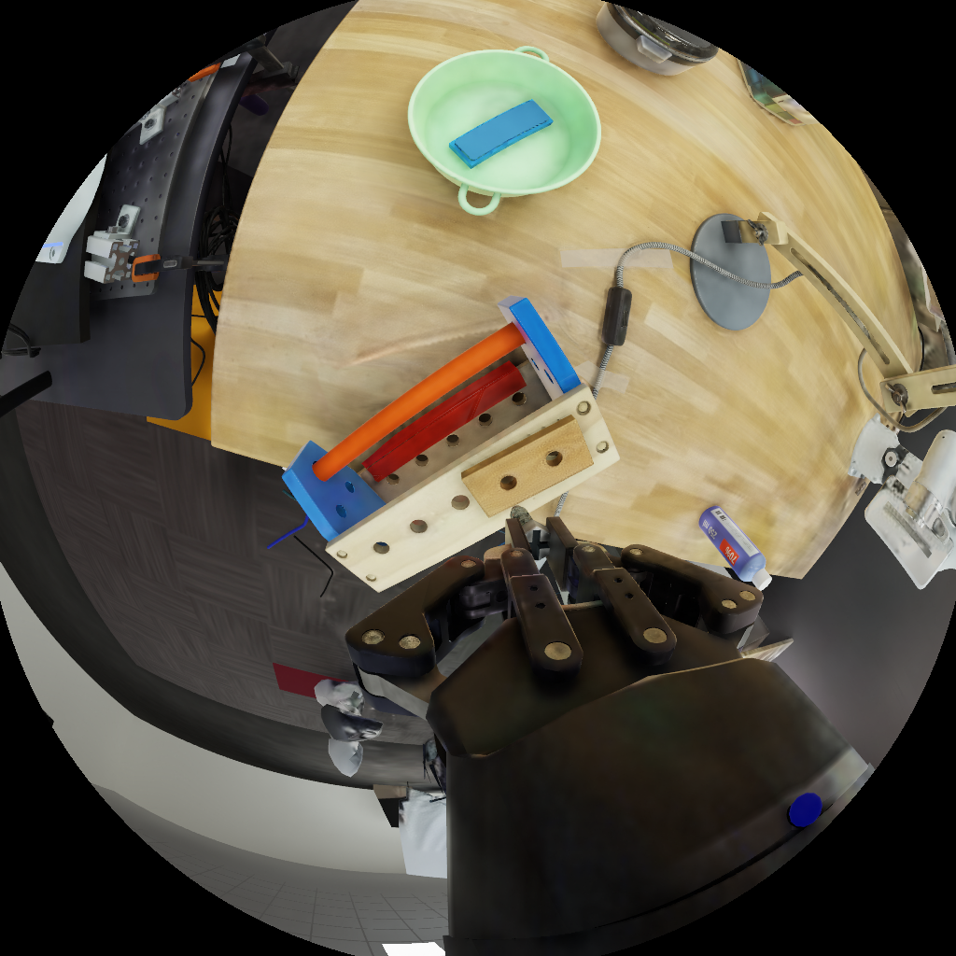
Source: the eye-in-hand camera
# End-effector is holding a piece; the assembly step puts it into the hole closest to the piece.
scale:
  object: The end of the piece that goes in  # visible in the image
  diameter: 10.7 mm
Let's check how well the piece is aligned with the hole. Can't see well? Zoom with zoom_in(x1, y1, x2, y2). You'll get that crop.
zoom_in(430, 450, 570, 590)
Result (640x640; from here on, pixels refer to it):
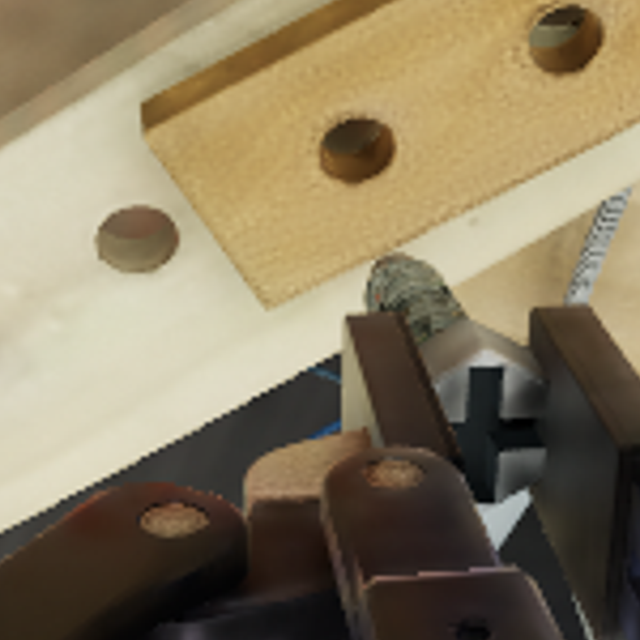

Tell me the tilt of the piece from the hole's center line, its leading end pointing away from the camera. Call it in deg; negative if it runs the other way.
18

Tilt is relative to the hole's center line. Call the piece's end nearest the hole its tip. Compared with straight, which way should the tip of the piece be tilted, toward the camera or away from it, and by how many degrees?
Toward the camera, 18°
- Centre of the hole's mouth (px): [357, 151]
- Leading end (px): [394, 276]
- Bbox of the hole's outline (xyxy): [319, 118, 395, 184]
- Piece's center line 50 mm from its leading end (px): [479, 432]
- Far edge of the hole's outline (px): [367, 181]
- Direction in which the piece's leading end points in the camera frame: [-0.08, -0.24, 0.97]
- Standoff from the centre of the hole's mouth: 35.2 mm
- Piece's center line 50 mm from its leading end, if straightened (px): [479, 546]
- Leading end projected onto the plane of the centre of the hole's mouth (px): [349, 137]
